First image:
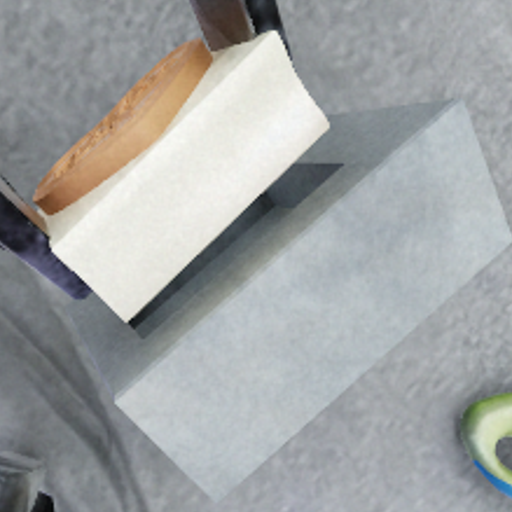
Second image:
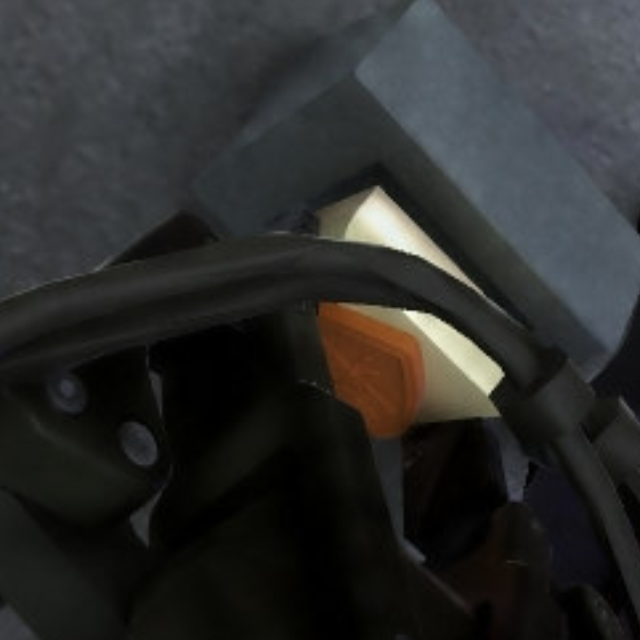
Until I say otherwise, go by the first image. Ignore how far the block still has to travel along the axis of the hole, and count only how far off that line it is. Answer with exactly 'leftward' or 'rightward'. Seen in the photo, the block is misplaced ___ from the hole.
rightward
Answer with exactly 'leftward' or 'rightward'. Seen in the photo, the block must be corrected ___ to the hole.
leftward
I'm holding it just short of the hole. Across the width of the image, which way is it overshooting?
To the right.
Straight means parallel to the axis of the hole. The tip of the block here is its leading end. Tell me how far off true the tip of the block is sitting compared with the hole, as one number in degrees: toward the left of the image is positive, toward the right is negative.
-4°
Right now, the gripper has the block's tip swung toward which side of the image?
Right
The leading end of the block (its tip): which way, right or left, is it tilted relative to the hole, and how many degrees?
Right, 4°
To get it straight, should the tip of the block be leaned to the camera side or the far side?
Lean it 2° to the camera side.
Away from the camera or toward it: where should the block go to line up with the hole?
Away from it
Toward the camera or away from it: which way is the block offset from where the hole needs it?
Toward
